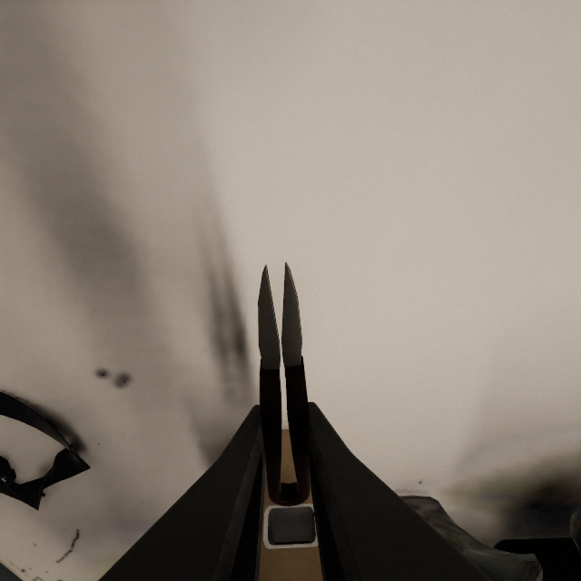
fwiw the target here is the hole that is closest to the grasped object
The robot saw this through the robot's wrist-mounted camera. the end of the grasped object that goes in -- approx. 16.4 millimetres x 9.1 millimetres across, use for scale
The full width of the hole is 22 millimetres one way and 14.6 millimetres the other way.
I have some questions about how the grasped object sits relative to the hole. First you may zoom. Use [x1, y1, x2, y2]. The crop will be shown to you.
[200, 351, 430, 581]
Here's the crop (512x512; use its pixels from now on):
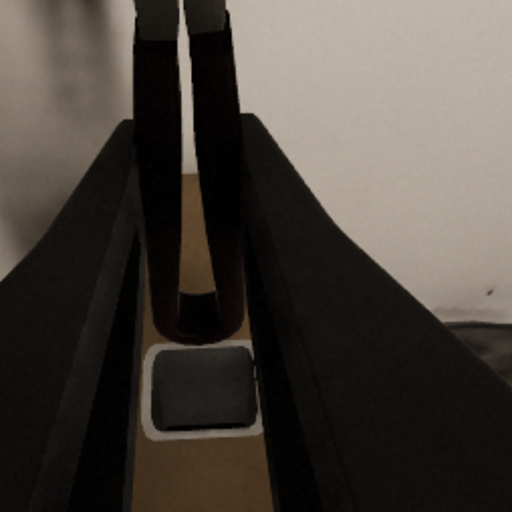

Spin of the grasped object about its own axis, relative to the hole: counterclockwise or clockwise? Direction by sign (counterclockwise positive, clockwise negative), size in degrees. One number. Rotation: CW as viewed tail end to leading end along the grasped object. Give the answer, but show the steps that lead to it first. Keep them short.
Across its leading end, its midline runs from (176, 327) to (223, 324)
Matched to the hole, that would run from (176, 326) to (223, 324)
So it's rolled about 0°
=> 0

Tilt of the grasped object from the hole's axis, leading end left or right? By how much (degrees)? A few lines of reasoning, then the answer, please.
Leading end at (199, 325)
50 mm back along its center line: (189, 148)
If it were straight, that would be at (191, 145)
The difference has a component of 2.6 px left
At about 6.64 px/mm, that's 2.6 / 6.64 = 0.4 mm
Its tail end leans asin(0.4 / 50) = 0° that way
=> 0 degrees

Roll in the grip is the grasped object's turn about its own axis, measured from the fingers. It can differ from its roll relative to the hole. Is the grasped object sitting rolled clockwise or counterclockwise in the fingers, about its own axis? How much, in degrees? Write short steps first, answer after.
Across its leading end, its midline runs from (176, 327) to (223, 324)
Square in the fingers, that would run from (176, 327) to (223, 324)
So it's rolled about 0°
=> 0 degrees

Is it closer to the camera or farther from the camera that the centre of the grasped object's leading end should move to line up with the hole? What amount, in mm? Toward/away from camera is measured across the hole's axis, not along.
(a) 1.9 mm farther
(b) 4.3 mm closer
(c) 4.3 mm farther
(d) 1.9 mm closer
a

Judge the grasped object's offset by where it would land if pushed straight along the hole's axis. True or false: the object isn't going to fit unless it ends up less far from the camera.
False

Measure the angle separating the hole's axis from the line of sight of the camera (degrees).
23 degrees

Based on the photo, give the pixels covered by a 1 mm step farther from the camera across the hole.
5.6

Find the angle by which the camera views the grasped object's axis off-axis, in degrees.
26 degrees

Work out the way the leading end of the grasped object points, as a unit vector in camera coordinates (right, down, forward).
[0.03, 0.87, 0.49]

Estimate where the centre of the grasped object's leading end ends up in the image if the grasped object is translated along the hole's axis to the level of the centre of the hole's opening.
(203, 398)

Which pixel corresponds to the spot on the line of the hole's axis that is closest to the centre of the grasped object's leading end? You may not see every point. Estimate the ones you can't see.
(200, 314)
